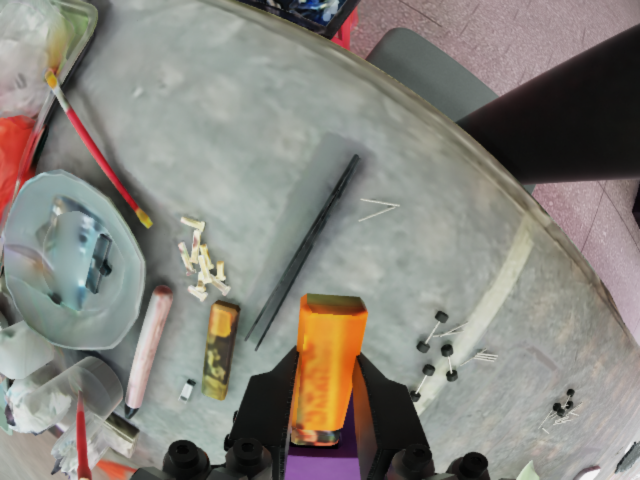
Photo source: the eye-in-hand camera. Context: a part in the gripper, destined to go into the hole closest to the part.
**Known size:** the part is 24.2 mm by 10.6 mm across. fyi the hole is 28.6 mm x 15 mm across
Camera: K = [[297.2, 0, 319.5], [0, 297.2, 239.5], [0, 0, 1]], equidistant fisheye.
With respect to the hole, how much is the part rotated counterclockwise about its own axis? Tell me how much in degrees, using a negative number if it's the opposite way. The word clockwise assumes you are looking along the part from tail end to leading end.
2
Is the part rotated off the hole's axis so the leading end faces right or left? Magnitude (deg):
1° left
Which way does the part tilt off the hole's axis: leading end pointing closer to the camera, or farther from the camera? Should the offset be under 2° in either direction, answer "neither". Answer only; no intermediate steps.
Farther
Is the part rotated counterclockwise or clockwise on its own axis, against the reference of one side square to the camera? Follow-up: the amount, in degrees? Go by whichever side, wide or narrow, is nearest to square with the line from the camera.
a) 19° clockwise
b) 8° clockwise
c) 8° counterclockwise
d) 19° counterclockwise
c
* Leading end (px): [313, 439]
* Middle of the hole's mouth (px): [314, 438]
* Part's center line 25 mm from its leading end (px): [318, 409]
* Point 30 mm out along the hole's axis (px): [319, 394]
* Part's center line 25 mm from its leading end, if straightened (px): [318, 403]
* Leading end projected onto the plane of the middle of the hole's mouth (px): [313, 441]
